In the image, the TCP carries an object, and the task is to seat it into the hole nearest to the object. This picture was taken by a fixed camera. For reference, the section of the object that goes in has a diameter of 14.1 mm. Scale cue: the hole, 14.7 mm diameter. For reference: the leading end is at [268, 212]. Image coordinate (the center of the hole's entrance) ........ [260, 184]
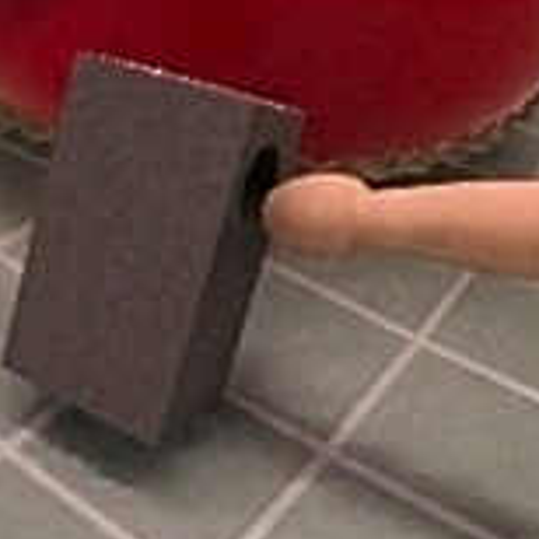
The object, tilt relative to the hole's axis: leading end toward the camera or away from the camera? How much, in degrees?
9° away
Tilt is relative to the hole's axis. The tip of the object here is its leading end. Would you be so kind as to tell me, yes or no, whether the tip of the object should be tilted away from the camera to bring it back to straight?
No
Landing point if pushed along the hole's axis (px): [257, 208]
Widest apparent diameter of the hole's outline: 85 px
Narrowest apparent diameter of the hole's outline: 30 px
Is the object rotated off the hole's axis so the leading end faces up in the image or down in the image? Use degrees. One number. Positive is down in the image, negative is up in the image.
+14
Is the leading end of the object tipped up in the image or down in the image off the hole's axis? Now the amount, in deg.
14° down
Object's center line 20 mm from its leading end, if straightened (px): [373, 249]
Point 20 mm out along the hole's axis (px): [366, 220]
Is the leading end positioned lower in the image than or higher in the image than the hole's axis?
Lower
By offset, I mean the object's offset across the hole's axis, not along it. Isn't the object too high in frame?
No
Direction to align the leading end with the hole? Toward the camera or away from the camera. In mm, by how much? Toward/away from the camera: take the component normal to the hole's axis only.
3 mm toward
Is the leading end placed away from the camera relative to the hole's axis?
Yes
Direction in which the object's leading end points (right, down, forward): [-0.80, -0.06, 0.60]
